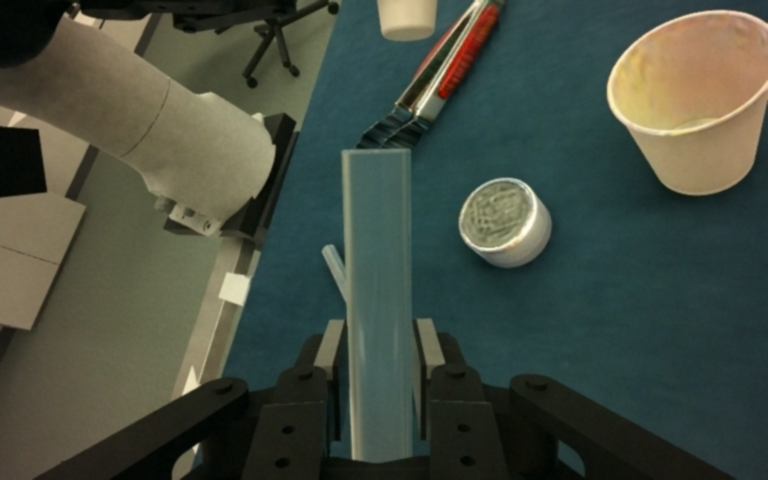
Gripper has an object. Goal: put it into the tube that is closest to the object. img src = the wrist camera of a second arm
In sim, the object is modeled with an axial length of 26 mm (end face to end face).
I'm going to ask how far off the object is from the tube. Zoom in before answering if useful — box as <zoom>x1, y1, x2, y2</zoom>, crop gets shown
<zoom>310, 0, 510, 200</zoom>
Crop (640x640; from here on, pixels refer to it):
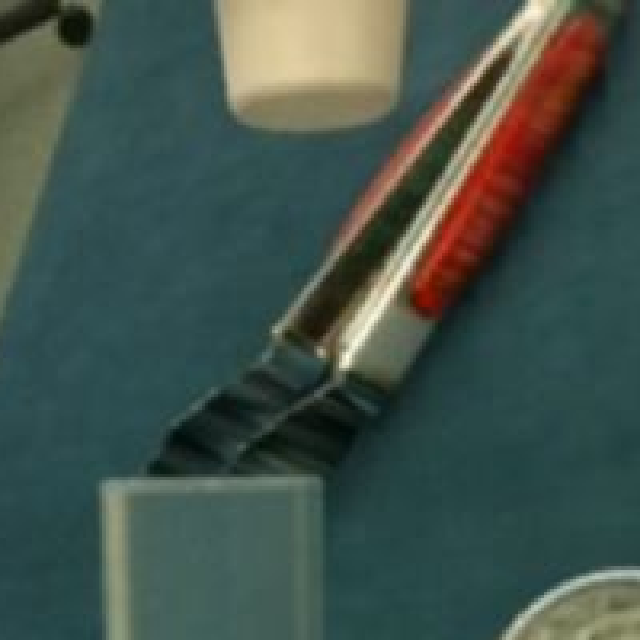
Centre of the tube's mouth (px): [211, 477]
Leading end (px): [313, 112]
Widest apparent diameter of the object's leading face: 170 px
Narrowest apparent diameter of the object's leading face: 42 px
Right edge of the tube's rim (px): [310, 476]
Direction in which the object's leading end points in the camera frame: [0.03, 0.98, 0.19]
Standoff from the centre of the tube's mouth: 32.3 mm
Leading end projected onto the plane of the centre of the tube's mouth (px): [315, 475]
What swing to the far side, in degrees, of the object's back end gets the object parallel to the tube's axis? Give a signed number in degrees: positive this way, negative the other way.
0
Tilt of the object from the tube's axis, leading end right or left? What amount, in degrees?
Right, 1 degree
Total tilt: 1 degree
